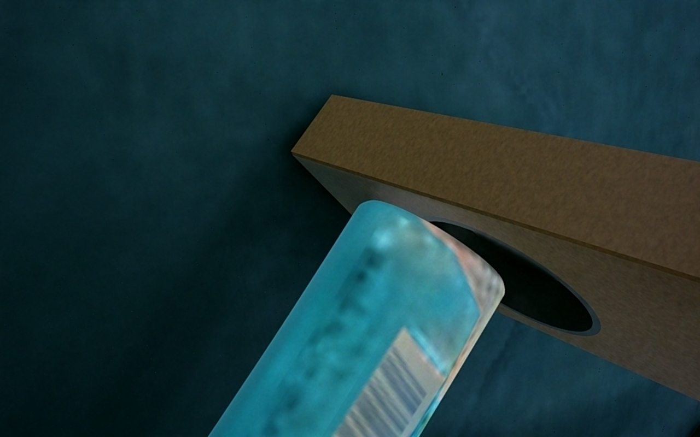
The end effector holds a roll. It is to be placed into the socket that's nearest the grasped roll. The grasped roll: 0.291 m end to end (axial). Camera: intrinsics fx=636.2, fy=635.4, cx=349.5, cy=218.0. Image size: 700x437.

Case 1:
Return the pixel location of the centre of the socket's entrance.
[501, 277]
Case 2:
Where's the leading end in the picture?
[435, 243]
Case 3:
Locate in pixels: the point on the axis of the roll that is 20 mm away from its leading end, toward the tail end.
[395, 306]
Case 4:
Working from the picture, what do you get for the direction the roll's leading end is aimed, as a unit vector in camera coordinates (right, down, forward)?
[0.54, -0.83, 0.14]
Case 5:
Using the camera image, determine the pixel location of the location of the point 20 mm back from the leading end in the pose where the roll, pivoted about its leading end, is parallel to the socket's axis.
[395, 306]
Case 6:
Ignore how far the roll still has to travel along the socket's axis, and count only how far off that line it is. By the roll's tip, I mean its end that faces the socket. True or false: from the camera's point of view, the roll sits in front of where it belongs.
True
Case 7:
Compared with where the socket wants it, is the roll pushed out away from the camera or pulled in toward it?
Pulled in
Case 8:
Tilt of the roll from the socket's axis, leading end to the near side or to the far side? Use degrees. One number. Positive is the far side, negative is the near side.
-4
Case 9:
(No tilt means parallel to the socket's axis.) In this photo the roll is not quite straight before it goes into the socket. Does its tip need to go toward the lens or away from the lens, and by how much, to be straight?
Away from the lens, 4°
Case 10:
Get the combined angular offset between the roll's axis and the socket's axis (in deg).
4
